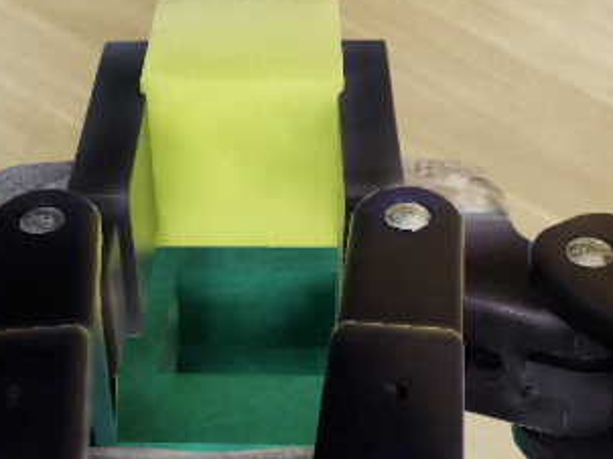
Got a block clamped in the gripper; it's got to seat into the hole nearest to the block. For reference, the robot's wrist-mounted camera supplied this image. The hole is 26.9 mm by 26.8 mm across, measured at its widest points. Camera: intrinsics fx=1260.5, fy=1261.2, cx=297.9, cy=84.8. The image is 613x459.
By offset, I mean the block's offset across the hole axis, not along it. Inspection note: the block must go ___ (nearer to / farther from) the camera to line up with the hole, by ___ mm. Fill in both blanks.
Farther from, 5 mm
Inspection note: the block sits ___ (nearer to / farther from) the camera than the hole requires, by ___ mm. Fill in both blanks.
Nearer to, 5 mm
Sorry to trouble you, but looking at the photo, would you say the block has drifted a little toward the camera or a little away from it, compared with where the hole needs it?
toward
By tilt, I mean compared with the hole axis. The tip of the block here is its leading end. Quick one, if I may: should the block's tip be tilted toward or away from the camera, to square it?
Toward
